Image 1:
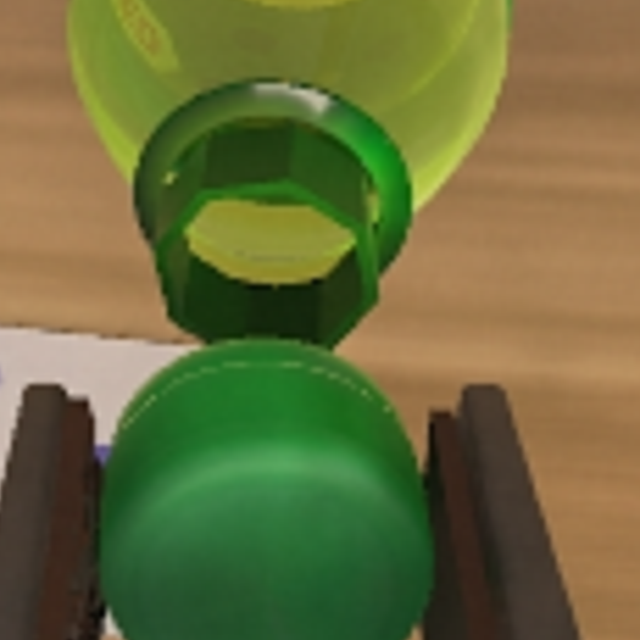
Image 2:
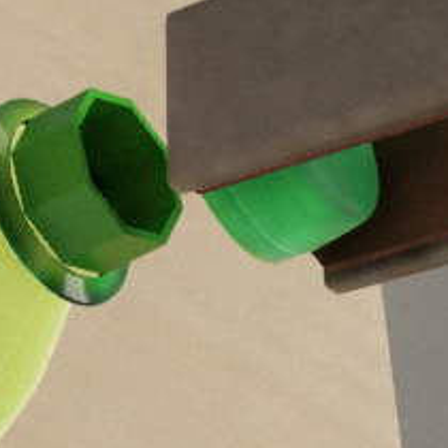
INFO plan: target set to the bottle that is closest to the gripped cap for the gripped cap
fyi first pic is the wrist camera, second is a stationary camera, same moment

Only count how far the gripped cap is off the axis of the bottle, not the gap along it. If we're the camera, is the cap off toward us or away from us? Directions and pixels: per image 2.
toward us
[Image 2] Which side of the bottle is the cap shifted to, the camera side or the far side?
The camera side, 5 mm.
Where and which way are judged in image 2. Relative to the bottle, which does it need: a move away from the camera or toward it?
away
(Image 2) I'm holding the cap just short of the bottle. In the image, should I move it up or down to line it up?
up
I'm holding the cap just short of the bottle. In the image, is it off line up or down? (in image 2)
down
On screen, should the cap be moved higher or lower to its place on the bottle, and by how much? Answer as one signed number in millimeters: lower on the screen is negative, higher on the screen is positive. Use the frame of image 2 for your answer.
+7 mm
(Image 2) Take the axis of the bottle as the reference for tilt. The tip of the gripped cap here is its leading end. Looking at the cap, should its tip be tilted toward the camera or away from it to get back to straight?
away
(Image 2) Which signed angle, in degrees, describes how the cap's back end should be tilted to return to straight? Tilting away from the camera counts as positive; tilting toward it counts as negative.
-7°
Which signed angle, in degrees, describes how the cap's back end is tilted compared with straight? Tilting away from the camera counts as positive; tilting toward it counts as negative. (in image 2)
+7°
